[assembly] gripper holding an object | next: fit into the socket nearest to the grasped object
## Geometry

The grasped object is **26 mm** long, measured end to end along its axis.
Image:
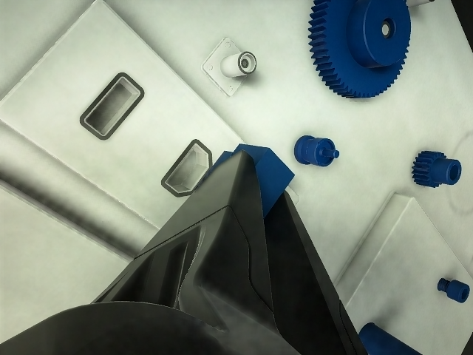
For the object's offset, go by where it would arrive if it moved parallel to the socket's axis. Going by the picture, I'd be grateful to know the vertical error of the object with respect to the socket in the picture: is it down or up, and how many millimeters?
Up, 1.3 mm
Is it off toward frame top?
Yes
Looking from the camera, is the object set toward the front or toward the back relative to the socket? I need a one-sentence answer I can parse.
It is set toward the front.
